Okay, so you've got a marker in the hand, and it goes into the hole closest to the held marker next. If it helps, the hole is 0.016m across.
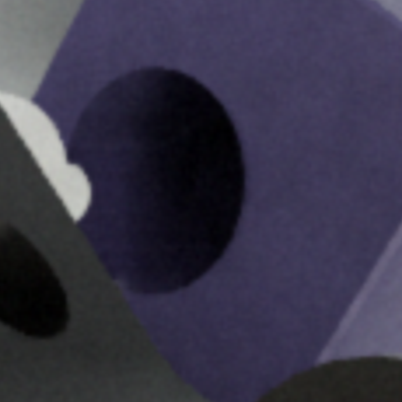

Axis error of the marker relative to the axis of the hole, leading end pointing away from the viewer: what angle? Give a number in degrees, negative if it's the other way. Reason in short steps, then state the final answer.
If it were straight, the marker would be seen about 39° from end-on
It's seen about 38° from end-on
Its tail end leans 39 - 38 = 1° toward the viewer, so its leading end points away from the viewer
Final answer: 1
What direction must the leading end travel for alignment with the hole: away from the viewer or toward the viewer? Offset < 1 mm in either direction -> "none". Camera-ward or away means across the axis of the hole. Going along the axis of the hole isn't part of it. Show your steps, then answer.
Leading end at [84, 197], hole at [150, 181]
Gap along the axis ≈ 11.8 mm
Pushed straight in, it lands at [190, 199]
Its miss has a component of 40.9 px toward the viewer
Scale that way ≈ 11.46 px/mm
Offset = 40.9 / 11.46 = 3.6 mm
Final answer: Away
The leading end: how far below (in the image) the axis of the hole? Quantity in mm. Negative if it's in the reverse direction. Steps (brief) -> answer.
Leading end at [84, 197], hole at [150, 181]
Gap along the axis ≈ 11.8 mm
Pushed straight in, it lands at [190, 199]
Its miss has a component of 17.4 px toward the bottom of the picture
Scale that way ≈ 14.25 px/mm
Offset = 17.4 / 14.25 = 1.2 mm
Final answer: 1.2
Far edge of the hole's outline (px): [62, 178]
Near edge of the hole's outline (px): [244, 183]
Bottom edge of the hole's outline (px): [147, 294]
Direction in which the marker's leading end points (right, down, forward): [0.63, 0.09, 0.77]
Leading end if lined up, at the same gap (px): [43, 177]
